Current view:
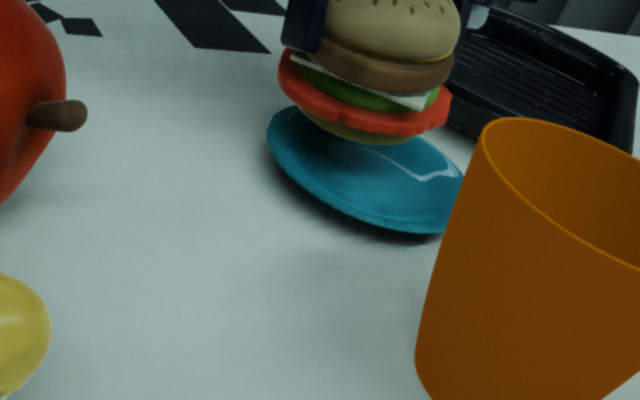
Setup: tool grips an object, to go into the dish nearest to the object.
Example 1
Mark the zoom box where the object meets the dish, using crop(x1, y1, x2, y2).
crop(180, 0, 560, 380)
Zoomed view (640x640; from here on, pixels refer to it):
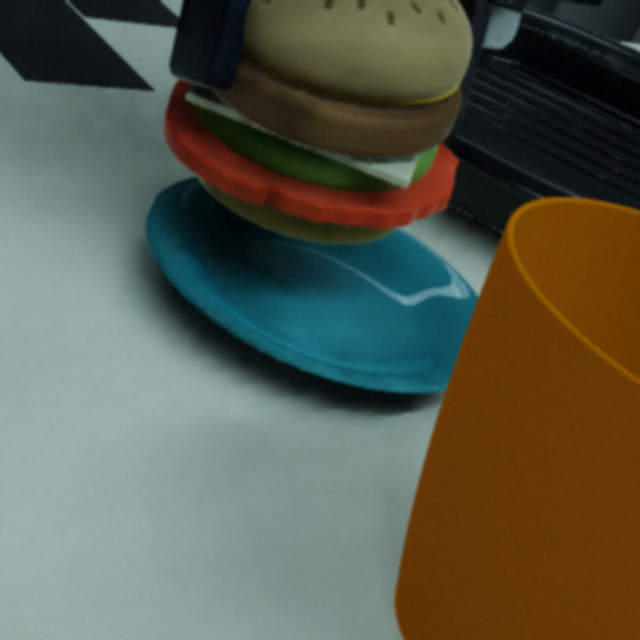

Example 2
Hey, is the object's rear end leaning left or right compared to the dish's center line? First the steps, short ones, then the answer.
Lower end at [297, 189]
50 mm back along its center line: [348, 15]
If it were straight, that would be at [368, 18]
The difference has a component of 19.0 px left
At about 3.99 px/mm, that's 19.0 / 3.99 = 4.8 mm
Its rear end leans asin(4.8 / 50) = 6° that way, so its lower end points right
=> left

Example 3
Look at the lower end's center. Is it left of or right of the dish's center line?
left

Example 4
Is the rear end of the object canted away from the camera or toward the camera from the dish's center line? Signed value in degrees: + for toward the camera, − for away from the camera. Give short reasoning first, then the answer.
Lower end at [297, 189]
50 mm back along its center line: [348, 15]
If it were straight, that would be at [368, 18]
The difference has a component of 3.2 px toward the camera
At about 1.05 px/mm, that's 3.2 / 1.05 = 3.0 mm
Its rear end leans asin(3.0 / 50) = 3° that way, so its lower end points away from the camera
=> 3

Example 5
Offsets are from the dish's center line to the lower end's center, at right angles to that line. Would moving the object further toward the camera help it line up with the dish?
Yes

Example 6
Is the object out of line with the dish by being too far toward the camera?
No
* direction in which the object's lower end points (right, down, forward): [-0.23, 0.80, 0.56]
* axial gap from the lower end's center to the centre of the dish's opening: 11.0 mm
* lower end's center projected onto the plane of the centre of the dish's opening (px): [283, 222]
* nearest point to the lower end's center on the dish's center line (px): [340, 236]
